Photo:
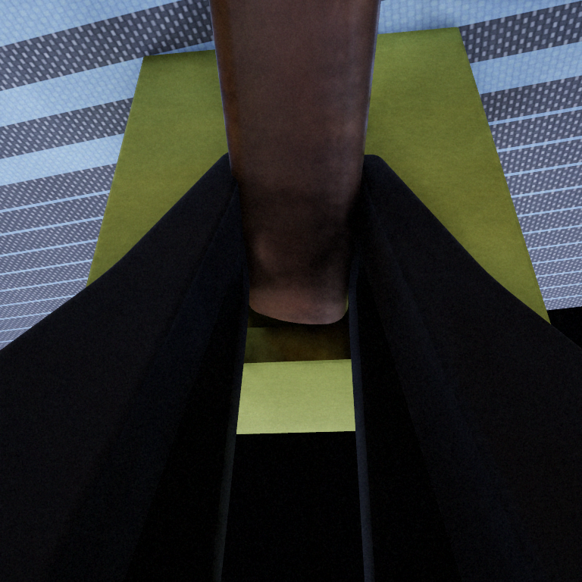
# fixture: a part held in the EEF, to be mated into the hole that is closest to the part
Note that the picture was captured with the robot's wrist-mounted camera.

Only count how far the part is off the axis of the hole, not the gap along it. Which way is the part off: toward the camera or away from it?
Toward the camera, 4.2 mm.
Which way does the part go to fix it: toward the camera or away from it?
Away from the camera, 4.2 mm.
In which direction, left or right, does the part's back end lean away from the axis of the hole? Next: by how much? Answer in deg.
5.4 degrees right
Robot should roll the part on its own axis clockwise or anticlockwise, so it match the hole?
anticlockwise
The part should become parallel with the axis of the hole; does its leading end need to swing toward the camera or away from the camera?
away
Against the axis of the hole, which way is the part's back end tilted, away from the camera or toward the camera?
away
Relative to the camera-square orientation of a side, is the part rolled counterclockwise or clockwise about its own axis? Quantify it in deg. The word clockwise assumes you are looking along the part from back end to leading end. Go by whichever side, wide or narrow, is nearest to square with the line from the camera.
11.1 degrees clockwise
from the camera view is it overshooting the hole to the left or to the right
to the right
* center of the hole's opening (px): (285, 285)
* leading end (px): (297, 300)
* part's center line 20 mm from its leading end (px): (297, 221)
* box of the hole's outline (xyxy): [221, 244, 349, 329]
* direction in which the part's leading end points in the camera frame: [0.02, 0.59, 0.81]
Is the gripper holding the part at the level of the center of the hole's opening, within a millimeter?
yes
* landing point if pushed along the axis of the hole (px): (298, 303)
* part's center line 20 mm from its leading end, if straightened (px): (286, 232)
